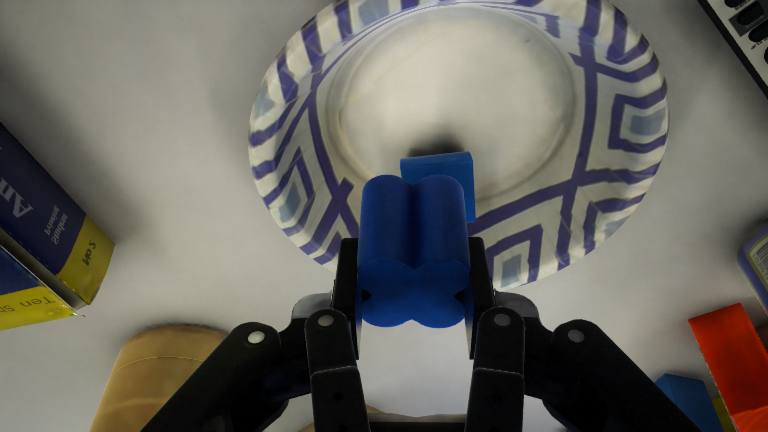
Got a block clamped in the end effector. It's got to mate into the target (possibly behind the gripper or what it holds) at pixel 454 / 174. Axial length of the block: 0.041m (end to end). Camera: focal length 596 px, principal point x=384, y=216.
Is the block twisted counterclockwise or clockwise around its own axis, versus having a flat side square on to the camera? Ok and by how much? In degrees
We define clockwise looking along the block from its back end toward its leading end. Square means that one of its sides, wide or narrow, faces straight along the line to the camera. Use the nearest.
2° clockwise
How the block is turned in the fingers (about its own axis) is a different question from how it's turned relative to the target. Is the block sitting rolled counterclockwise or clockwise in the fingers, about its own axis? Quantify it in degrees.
0°
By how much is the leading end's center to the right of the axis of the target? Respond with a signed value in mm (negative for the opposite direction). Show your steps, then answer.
Leading end at x=412, y=211, target at x=454, y=174
Gap along the axis ≈ 7.8 mm
Pushed straight in, it lands at x=411, y=197
Its miss has a component of 45.1 px left
Scale that way ≈ 2.69 px/mm
Offset = 45.1 / 2.69 = 16.8 mm
Answer: -16.8
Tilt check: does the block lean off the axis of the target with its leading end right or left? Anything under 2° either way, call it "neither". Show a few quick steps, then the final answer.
Leading end at x=412, y=211
30 mm back along its center line: x=413, y=273
If it were straight, that would be at x=414, y=272
The difference has a component of 1.1 px left
At about 3.0 px/mm, that's 1.1 / 3.0 = 0.4 mm
Its back end leans asin(0.4 / 30) = 1° that way, so its leading end points right
Answer: neither
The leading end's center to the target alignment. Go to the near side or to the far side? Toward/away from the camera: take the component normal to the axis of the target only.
near side
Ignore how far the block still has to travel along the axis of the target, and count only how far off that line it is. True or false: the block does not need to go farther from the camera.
True
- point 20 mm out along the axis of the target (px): x=459, y=211
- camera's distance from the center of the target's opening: 22.0 cm
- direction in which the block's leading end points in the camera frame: [0.02, -0.70, 0.72]
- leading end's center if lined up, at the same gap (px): x=456, y=188
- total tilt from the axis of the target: 1°
